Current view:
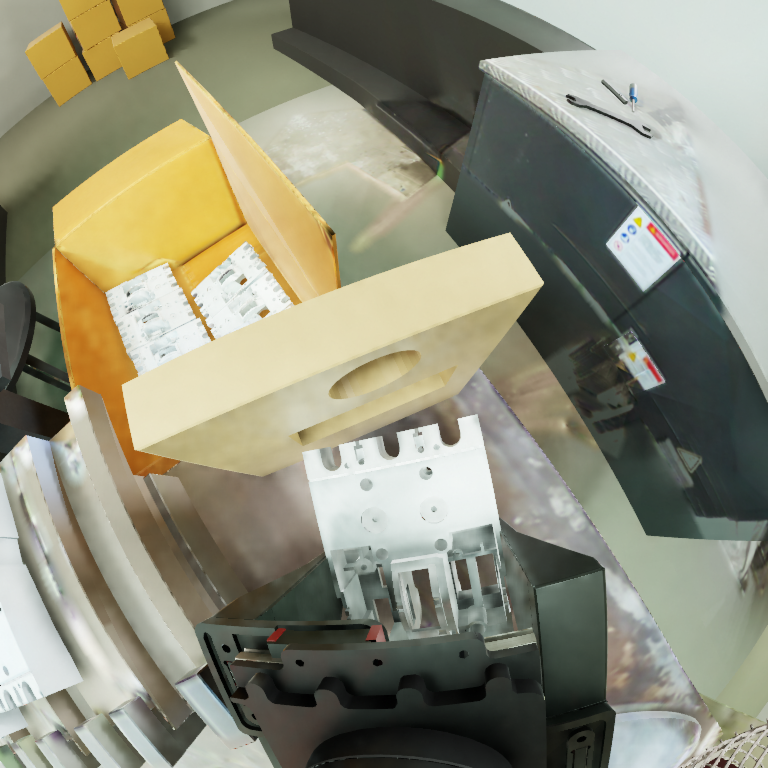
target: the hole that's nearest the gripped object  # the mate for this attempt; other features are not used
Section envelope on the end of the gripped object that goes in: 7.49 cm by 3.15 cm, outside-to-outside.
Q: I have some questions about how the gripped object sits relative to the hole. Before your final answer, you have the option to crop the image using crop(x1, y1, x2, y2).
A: crop(230, 320, 590, 680)
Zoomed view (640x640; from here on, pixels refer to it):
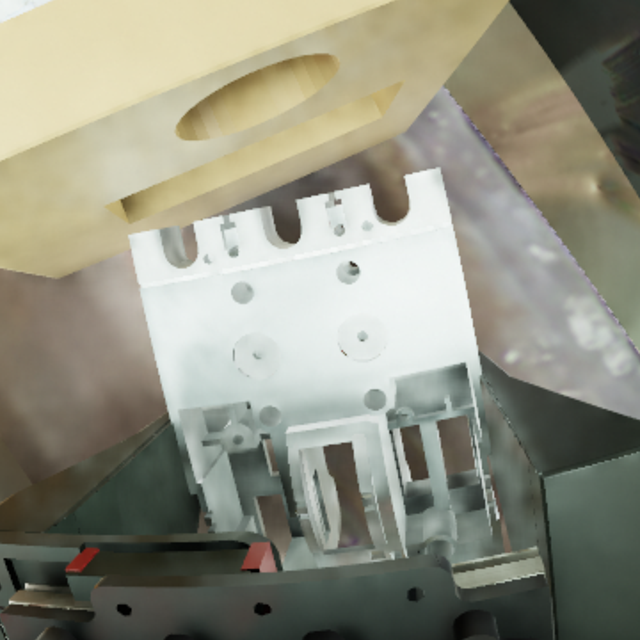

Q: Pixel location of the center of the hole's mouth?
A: (258, 157)

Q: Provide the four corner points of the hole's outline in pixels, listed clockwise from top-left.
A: (103, 206), (406, 78), (382, 117), (129, 224)

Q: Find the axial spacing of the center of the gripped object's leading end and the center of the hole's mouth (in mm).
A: 13.1

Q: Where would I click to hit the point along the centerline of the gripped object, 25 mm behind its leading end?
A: (310, 299)

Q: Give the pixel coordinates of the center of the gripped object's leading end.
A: (288, 202)

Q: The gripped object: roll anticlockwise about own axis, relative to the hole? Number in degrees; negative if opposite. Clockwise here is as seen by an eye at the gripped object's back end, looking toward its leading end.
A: 15.2

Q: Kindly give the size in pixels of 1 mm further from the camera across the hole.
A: 0.8

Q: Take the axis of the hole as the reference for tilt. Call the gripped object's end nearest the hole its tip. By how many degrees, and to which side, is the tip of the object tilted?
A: 11.9° to the right

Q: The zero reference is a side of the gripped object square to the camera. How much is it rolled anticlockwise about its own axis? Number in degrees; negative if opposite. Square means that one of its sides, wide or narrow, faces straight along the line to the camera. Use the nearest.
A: 9.9

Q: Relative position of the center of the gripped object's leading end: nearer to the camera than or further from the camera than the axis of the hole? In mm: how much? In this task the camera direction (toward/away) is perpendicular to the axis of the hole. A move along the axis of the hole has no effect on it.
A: 2.5 mm further

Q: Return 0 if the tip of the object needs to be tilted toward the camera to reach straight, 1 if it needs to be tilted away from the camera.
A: 1

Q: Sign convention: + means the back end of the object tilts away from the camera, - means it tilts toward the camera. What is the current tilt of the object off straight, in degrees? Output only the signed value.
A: +6.8

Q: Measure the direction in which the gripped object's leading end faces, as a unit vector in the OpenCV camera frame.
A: [-0.21, -0.97, 0.14]

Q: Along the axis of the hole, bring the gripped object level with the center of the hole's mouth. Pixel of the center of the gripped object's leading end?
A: (267, 155)
